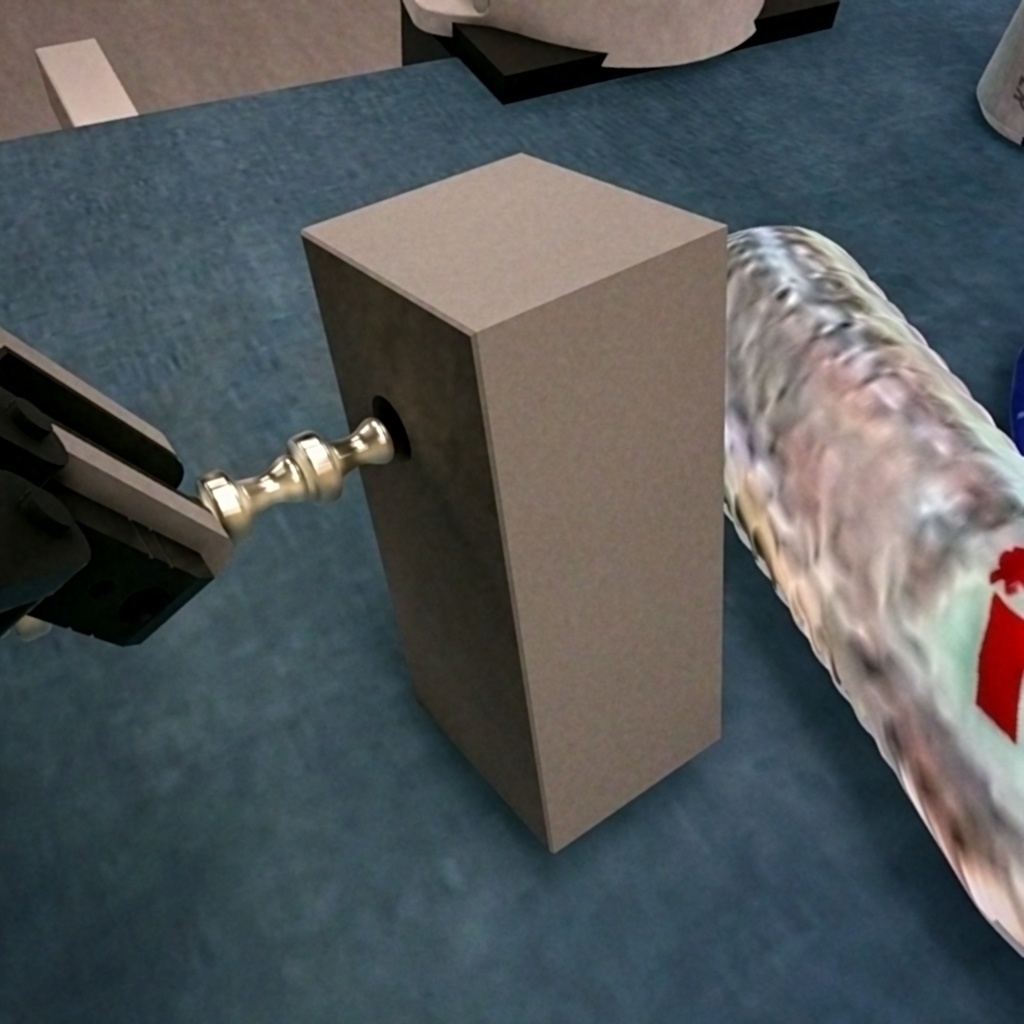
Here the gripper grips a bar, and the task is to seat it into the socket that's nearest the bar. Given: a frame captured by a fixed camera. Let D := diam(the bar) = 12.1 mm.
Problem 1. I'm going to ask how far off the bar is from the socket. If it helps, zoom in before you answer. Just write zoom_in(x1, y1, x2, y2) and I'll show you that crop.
zoom_in(130, 260, 510, 640)
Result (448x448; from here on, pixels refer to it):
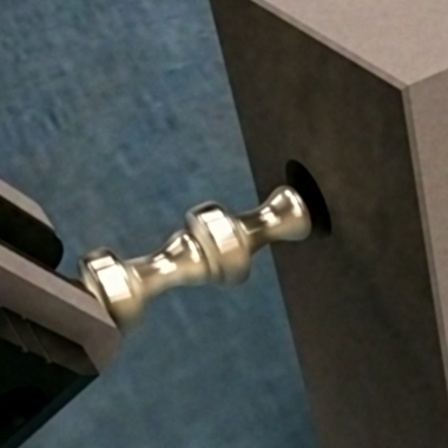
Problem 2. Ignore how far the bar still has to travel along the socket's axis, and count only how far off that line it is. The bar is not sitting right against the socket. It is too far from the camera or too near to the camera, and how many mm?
Too near to the camera, by 5.1 mm.
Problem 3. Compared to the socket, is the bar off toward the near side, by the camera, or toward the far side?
Toward the near side, 5.1 mm.
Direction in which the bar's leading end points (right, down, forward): [0.82, -0.41, 0.40]
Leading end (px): [302, 208]
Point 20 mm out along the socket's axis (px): [185, 255]
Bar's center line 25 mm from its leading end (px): [140, 279]
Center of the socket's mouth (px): [308, 200]
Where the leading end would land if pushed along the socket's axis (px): [321, 199]
